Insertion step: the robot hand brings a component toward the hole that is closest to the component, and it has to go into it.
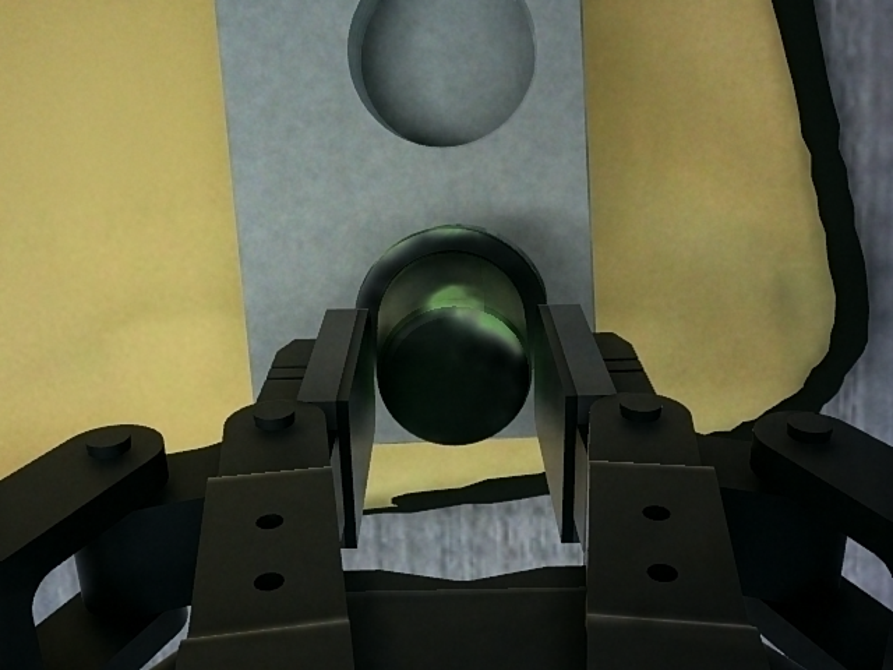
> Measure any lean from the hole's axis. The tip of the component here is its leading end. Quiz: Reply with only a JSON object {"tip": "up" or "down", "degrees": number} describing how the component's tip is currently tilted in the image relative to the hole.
{"tip": "up", "degrees": 10}

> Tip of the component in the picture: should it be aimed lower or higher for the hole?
lower

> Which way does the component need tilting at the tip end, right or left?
Right

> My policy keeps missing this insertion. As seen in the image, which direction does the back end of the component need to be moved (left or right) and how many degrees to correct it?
Left, 5 degrees

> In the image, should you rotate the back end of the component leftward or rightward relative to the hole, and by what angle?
Leftward, 5°

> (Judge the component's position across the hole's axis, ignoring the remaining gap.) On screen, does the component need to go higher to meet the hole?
No

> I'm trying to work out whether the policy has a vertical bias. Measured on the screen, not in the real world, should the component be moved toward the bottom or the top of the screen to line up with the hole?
Bottom
